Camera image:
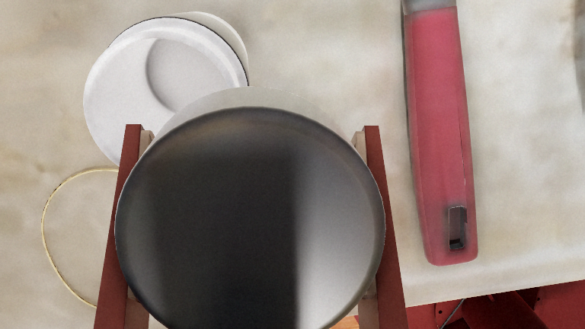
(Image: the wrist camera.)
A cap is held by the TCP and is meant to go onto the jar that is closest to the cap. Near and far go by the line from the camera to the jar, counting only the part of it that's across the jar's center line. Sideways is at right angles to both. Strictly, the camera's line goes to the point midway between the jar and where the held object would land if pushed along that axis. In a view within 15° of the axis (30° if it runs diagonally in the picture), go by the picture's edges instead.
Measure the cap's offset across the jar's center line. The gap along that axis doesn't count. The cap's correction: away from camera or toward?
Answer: Toward the camera.

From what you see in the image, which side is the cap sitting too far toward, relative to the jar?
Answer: The right

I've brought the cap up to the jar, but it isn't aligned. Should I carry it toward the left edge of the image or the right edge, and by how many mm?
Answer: The left edge, 28 mm

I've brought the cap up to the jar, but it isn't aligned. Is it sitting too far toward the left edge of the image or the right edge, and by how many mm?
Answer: The right edge, 28 mm
